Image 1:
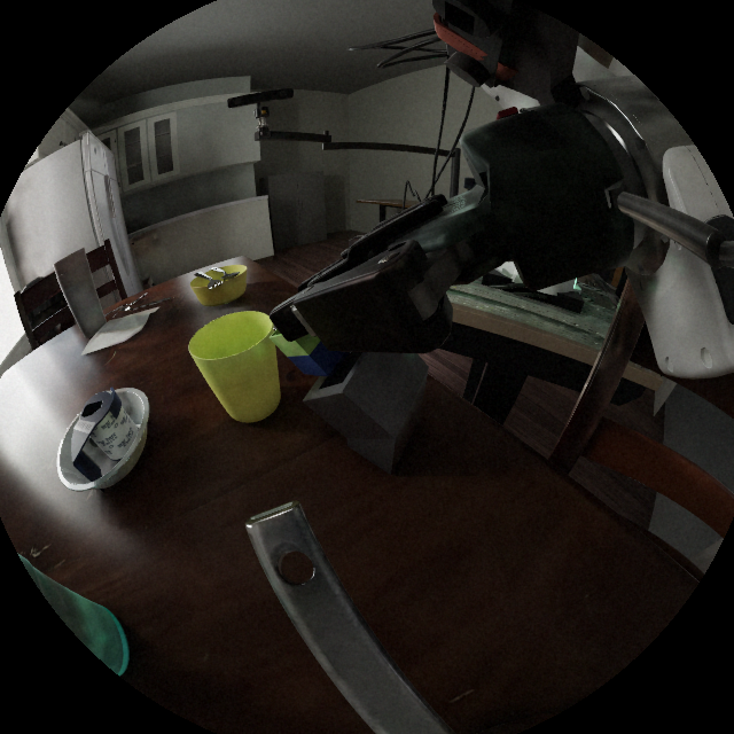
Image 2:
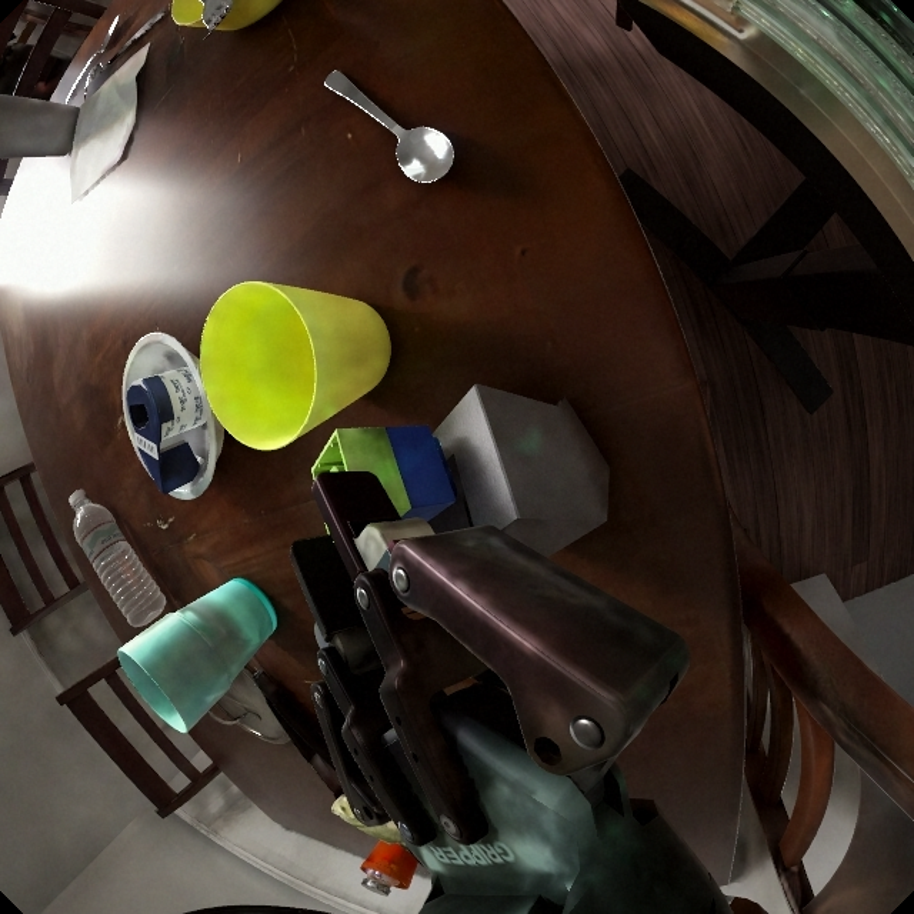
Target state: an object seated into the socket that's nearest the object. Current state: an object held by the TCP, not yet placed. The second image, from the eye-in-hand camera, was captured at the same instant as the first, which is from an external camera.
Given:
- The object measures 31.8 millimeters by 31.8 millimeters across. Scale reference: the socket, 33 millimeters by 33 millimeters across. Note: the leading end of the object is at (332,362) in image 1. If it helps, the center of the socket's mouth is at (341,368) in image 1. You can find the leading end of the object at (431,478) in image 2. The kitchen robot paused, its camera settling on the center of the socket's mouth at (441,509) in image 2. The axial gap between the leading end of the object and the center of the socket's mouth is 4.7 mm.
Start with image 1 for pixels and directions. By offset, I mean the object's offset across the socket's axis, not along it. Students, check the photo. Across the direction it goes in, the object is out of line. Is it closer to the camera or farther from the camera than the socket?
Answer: Farther
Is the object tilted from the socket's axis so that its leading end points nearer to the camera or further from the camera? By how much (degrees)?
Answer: 11° further
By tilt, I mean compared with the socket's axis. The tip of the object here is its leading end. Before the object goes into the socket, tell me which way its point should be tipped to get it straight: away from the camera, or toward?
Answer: Toward
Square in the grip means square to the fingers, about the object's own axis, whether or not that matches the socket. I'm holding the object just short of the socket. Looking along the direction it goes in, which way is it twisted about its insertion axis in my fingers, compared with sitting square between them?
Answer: Clockwise
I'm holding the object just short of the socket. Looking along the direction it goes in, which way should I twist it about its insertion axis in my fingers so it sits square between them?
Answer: Counterclockwise
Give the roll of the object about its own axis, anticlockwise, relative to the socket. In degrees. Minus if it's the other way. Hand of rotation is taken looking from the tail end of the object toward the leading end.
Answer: -5
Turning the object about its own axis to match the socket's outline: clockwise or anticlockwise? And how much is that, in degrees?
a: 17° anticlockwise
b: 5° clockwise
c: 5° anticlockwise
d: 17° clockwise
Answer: c
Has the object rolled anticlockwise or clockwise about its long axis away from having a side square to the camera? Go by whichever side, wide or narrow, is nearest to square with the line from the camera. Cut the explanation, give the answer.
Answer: Anticlockwise
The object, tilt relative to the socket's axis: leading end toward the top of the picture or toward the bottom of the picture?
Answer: Down
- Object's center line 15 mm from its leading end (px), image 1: (319,347)
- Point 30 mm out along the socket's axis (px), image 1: (310,337)
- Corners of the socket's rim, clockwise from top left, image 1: (341,356), (367,345), (342,382), (318,389)
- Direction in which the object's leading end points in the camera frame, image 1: [0.55, 0.66, 0.51]
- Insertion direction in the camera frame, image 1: [0.67, 0.66, 0.34]
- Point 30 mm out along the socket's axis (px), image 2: (373,504)
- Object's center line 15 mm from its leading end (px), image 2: (399,482)
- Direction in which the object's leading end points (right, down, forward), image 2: [0.78, -0.07, 0.62]
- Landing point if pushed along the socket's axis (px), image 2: (441,479)
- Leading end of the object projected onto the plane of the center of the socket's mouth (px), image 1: (336,366)
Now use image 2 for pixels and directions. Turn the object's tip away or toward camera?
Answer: toward
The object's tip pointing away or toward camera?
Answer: away
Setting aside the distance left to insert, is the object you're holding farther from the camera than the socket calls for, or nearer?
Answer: Farther
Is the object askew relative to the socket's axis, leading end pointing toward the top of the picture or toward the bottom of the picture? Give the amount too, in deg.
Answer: 11° up
